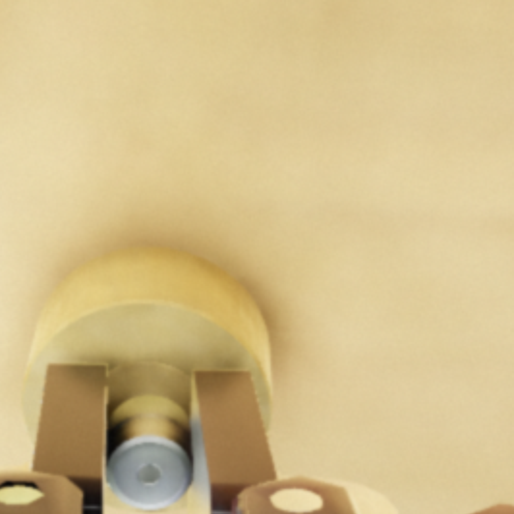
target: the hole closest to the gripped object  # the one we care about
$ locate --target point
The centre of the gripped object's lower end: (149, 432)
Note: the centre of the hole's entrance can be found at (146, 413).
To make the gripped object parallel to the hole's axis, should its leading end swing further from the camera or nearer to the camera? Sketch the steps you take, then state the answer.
If it were straight, the gripped object would be seen about 33° from end-on
It's seen about 28° from end-on
Its rear end leans 33 - 28 = 5° nearer to the camera, so its leading end points further from the camera
Final answer: Nearer
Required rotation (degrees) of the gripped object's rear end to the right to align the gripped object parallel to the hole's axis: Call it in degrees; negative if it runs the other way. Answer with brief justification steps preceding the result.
Leading end at (149, 432)
10 mm back along its center line: (149, 472)
If it were straight, that would be at (145, 479)
The difference has a component of 3.6 px to the right
At about 8.59 px/mm, that's 3.6 / 8.59 = 0.4 mm
Its rear end leans asin(0.4 / 10) = 2° that way, so its leading end points to the left
Final answer: -2
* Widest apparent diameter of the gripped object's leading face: 86 px
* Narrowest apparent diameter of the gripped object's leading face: 75 px
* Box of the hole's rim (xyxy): [85, 360, 207, 463]
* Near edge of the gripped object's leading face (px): (152, 393)
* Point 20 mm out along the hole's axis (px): (137, 508)
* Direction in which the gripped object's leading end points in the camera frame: [-0.04, -0.51, 0.86]
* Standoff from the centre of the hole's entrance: 4.2 mm
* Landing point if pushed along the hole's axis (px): (150, 413)
